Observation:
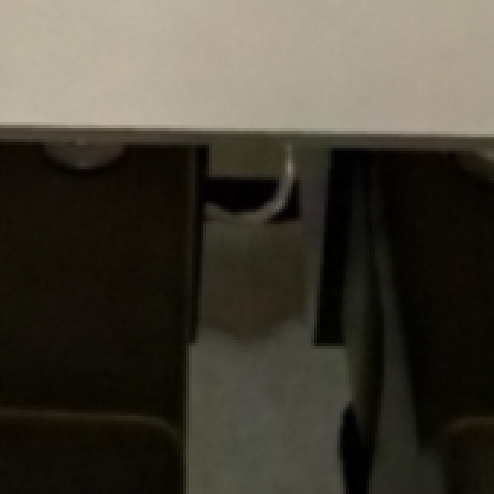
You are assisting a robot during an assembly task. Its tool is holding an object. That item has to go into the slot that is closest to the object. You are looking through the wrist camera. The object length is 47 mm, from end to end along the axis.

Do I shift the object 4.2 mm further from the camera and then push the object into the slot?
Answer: No. Tilt the object's rear end 8° nearer to the camera, pivoting on its leading end. Then make that move, and guide it straight in.
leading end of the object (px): (227, 225)
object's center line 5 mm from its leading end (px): (231, 163)
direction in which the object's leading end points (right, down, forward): [-0.07, 0.97, 0.24]
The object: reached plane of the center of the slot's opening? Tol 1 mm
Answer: yes
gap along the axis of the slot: 0.5 mm
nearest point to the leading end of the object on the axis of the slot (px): (227, 193)
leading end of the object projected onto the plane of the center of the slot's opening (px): (226, 231)
